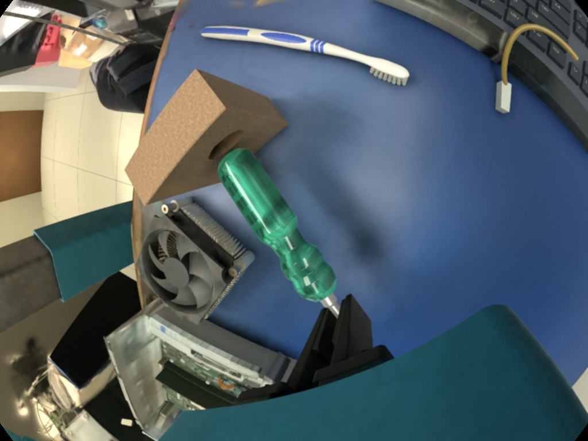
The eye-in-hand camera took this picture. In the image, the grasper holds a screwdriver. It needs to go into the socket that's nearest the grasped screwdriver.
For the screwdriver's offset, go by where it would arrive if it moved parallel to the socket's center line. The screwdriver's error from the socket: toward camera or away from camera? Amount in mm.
Away from camera, 9 mm.
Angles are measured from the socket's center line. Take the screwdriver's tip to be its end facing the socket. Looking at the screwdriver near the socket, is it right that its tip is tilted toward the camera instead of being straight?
No
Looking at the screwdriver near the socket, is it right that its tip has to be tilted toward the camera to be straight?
Yes
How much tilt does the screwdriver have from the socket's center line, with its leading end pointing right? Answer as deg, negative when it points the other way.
1
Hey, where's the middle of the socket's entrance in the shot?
(226, 144)
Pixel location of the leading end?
(229, 157)
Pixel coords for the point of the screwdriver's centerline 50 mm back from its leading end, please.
(278, 226)
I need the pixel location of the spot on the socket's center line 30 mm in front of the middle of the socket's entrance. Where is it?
(256, 187)
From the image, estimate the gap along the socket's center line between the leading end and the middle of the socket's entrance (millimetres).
5 mm
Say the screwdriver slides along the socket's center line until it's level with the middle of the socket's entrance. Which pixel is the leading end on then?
(225, 151)
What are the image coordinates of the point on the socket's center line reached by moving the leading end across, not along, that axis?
(230, 151)
